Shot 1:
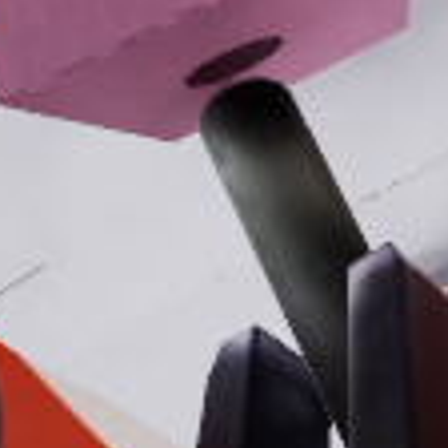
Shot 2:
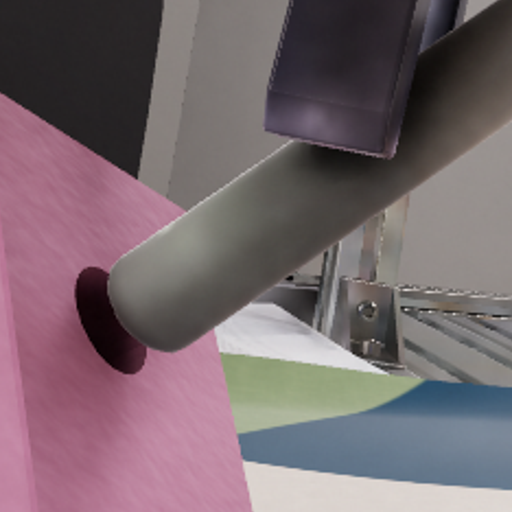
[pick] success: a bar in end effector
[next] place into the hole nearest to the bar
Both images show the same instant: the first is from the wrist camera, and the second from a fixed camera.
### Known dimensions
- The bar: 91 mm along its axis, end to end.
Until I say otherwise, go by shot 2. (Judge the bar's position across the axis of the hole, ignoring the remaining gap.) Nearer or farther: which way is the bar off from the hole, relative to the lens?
Nearer

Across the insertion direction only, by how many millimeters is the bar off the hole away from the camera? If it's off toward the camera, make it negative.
-3.2 mm

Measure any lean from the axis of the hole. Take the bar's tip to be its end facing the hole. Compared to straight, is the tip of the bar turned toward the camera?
Yes

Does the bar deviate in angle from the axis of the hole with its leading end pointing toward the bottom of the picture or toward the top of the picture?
Down

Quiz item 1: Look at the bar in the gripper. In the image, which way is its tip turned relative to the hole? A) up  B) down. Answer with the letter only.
B
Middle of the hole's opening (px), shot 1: (234,62)
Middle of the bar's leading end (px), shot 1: (234,89)
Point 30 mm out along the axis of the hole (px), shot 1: (320,241)
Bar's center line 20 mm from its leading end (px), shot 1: (289,203)
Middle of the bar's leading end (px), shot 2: (125,322)
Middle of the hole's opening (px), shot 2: (111,320)
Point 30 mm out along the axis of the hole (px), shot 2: (295,230)
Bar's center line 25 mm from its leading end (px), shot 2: (273,220)
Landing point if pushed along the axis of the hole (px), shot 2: (105,332)
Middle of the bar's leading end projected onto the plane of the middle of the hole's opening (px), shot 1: (225,71)
